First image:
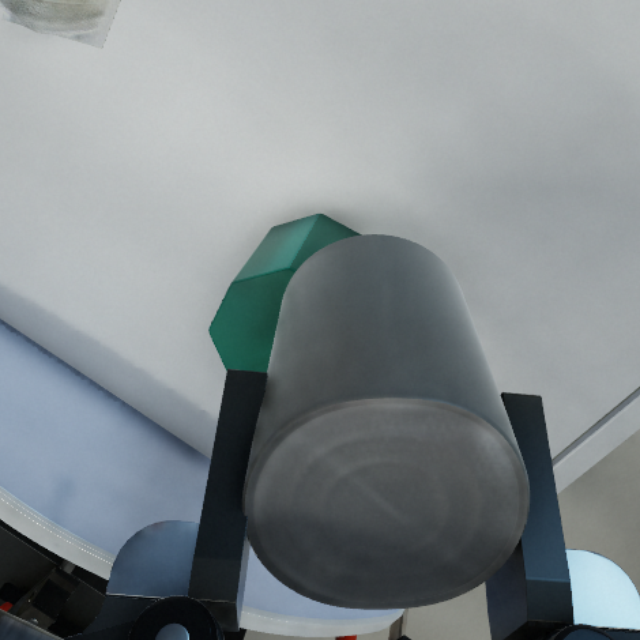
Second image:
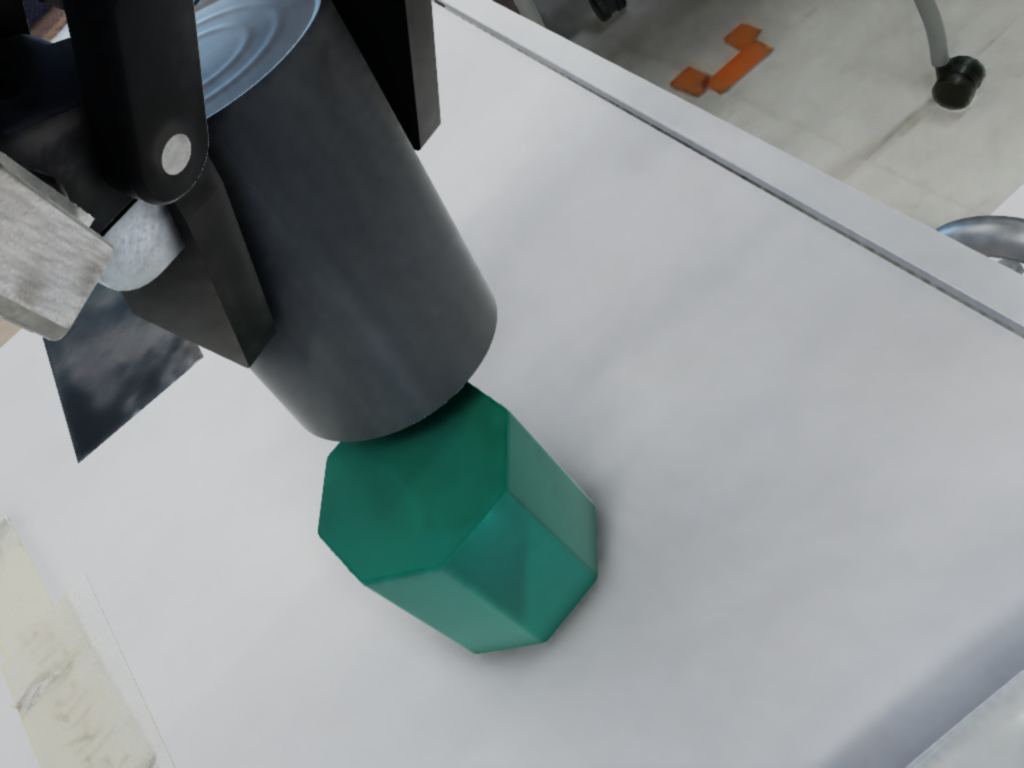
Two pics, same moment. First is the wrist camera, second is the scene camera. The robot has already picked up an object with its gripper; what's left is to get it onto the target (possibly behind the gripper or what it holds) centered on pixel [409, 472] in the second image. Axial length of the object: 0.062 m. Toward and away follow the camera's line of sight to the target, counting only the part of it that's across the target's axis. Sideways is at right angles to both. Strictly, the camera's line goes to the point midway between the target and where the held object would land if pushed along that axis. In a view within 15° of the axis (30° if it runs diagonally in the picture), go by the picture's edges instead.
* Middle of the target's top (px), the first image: (286, 342)
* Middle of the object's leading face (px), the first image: (372, 318)
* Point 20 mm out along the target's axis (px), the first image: (265, 386)
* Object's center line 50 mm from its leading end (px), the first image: (382, 462)
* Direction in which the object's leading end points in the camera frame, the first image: [0.00, -0.43, 0.90]
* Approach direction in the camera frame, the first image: [0.15, -0.42, 0.90]
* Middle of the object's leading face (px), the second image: (393, 351)
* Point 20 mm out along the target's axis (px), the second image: (342, 417)
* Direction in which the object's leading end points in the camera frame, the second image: [0.38, 0.63, 0.68]
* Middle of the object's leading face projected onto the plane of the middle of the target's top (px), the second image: (404, 363)
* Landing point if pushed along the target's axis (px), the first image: (374, 310)
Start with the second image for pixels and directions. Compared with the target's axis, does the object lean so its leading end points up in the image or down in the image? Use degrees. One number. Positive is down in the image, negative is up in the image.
7.8
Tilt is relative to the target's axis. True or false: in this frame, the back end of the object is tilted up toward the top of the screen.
True
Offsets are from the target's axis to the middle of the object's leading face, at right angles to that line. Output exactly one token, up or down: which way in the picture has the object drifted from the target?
up
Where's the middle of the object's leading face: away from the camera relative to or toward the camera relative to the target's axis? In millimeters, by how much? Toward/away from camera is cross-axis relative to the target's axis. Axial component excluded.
Away, 20 mm
